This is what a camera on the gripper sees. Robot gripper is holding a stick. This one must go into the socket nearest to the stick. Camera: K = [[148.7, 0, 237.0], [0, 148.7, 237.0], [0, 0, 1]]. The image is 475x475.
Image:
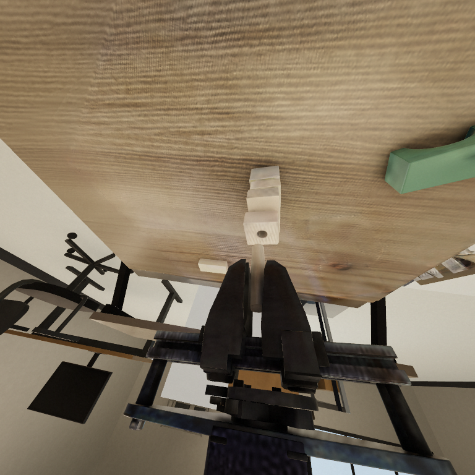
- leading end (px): (258, 247)
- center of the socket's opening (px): (262, 234)
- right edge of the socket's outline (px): (267, 234)
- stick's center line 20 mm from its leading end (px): (257, 267)
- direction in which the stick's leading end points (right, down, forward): [0.11, -0.63, 0.77]
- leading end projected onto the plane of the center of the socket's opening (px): (259, 227)

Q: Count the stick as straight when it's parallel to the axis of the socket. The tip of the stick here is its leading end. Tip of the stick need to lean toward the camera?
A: Yes

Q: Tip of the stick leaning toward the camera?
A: No

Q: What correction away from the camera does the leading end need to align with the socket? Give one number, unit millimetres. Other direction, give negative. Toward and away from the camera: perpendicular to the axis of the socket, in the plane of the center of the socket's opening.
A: 9

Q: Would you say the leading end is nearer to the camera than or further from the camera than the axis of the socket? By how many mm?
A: 9 mm nearer

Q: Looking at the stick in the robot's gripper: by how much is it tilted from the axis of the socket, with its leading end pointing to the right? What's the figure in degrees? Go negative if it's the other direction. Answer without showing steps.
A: -3

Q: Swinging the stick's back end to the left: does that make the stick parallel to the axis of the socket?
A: yes
